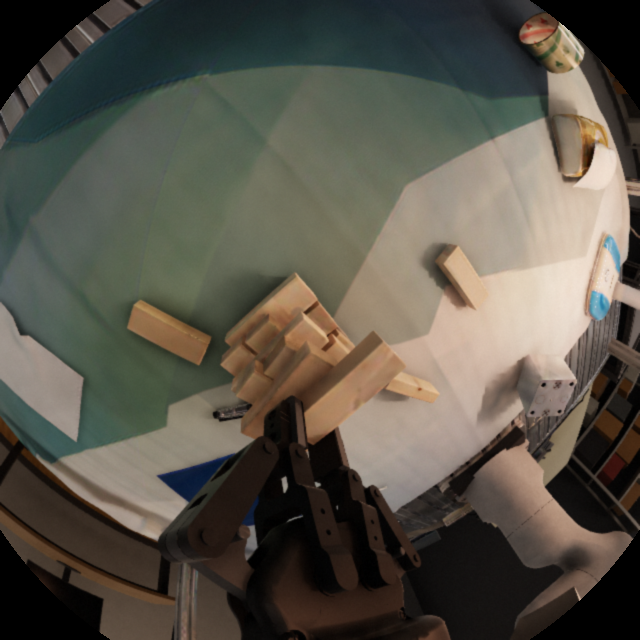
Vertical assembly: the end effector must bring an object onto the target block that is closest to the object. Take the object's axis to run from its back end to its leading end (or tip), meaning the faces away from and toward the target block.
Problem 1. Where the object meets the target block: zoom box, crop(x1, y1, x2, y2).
crop(210, 230, 490, 510)
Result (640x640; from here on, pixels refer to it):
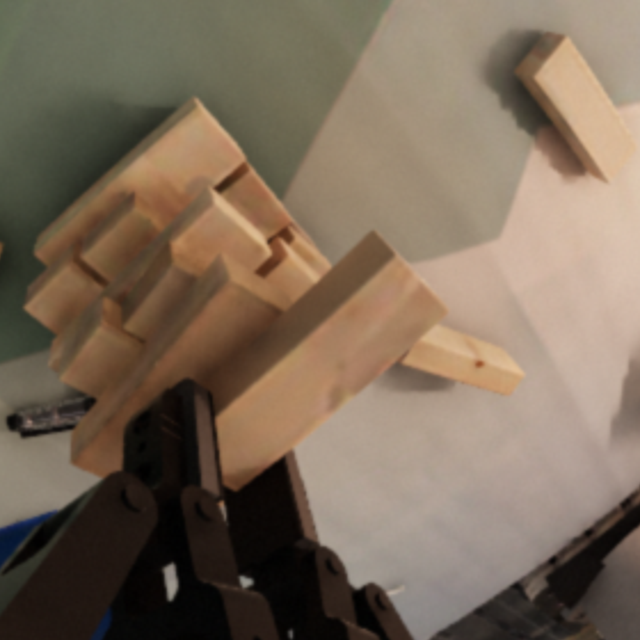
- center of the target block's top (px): (258, 439)
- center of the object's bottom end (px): (294, 354)
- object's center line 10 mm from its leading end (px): (304, 377)
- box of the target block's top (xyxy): [141, 330, 381, 522]
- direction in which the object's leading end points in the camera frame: [-0.19, -0.37, 0.91]
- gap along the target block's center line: 0.10 cm
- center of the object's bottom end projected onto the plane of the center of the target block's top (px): (293, 352)
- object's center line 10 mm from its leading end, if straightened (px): (304, 377)

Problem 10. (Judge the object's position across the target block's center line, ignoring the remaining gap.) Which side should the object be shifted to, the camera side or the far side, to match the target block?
The far side, 26.4 mm.

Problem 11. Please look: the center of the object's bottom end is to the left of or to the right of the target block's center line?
right

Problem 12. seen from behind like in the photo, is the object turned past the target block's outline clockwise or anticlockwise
clockwise

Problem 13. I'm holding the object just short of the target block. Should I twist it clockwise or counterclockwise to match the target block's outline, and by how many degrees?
Counterclockwise, 2 degrees.

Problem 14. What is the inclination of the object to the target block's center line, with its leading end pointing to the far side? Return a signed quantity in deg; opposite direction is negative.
0
